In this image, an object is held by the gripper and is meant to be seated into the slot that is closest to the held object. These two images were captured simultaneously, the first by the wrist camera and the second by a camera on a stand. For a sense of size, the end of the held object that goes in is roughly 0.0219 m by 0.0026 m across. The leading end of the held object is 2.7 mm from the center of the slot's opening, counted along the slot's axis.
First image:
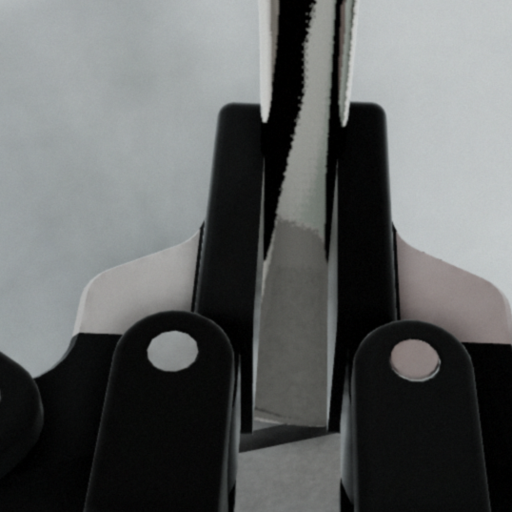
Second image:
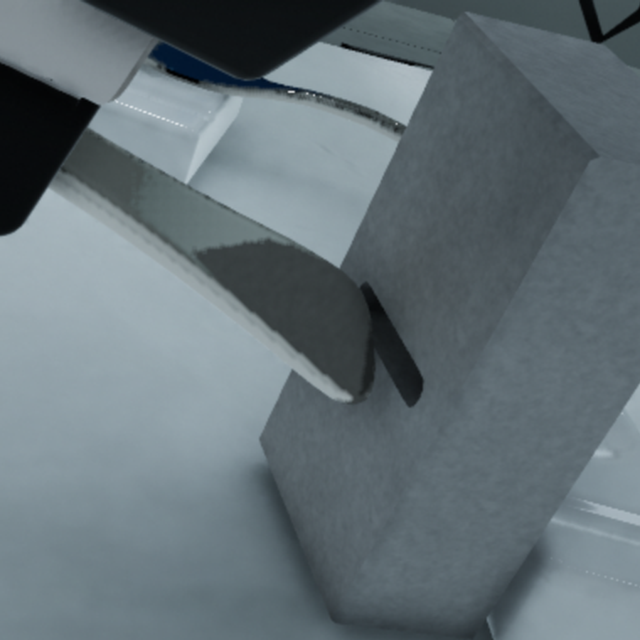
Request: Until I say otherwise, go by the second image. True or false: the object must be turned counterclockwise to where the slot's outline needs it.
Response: True
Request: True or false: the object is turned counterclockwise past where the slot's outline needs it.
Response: False
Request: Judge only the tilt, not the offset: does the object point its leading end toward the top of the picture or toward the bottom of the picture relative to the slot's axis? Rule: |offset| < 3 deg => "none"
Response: down
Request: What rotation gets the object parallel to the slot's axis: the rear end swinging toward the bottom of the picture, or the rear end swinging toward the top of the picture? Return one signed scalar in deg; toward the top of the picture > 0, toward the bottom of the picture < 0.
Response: -19
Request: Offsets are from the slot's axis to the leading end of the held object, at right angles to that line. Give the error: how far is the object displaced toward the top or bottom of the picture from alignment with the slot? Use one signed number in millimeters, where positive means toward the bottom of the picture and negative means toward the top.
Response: +1.9 mm
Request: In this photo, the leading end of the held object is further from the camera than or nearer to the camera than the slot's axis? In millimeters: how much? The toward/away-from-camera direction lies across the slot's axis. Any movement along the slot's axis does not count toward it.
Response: nearer, 1.3 mm
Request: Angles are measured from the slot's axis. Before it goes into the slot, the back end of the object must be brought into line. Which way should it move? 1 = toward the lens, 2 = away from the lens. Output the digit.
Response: 2
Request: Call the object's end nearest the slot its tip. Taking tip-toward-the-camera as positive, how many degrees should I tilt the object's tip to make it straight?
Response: 6 degrees
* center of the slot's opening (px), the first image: [293, 432]
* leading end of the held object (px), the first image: [279, 419]
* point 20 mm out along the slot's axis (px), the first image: [279, 345]
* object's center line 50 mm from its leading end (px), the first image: [284, 252]
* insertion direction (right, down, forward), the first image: [0.11, 0.82, 0.57]
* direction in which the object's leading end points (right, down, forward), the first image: [-0.03, 0.60, 0.80]
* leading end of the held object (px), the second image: [370, 354]
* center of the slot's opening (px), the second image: [386, 342]
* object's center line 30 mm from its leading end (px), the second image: [182, 238]
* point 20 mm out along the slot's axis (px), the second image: [241, 317]
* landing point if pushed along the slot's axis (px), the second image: [389, 357]
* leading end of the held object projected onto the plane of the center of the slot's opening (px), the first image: [280, 430]
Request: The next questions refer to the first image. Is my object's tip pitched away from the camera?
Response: Yes.
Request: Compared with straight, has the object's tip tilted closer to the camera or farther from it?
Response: Farther from the camera.
